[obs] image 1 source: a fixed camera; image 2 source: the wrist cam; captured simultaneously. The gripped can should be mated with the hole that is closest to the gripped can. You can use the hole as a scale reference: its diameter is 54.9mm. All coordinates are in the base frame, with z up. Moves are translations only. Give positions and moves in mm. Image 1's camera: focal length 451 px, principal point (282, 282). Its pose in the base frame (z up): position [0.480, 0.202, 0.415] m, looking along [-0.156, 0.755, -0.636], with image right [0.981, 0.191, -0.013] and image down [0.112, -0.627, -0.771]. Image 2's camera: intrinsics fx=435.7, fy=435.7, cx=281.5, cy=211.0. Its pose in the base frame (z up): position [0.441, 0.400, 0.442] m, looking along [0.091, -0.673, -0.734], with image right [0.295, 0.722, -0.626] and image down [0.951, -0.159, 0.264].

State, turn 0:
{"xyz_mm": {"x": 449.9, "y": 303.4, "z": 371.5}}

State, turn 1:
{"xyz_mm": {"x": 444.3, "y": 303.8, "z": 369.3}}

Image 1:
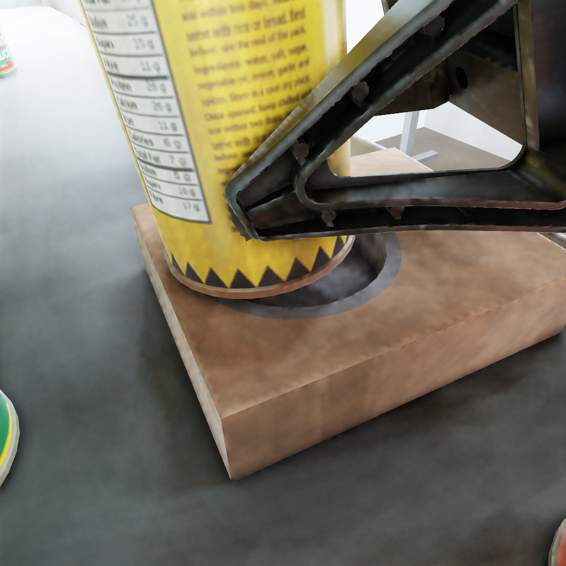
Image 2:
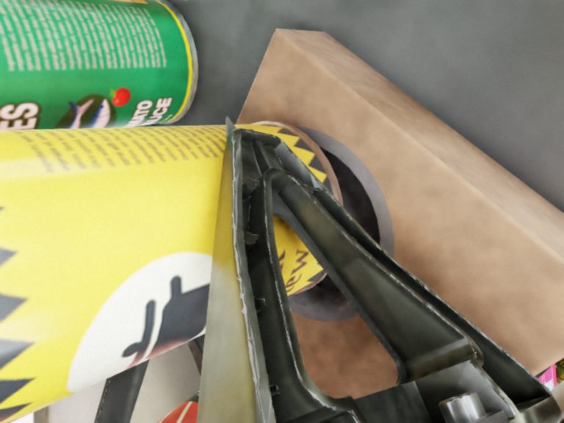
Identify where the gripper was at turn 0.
{"x": 449.9, "y": 303.4, "z": 371.5}
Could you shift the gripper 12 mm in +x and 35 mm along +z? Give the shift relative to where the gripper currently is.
{"x": 12.0, "y": 0.0, "z": 35.0}
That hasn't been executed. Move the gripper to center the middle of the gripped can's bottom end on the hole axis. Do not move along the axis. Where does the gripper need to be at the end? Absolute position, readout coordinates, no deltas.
{"x": 452.7, "y": 308.0, "z": 369.3}
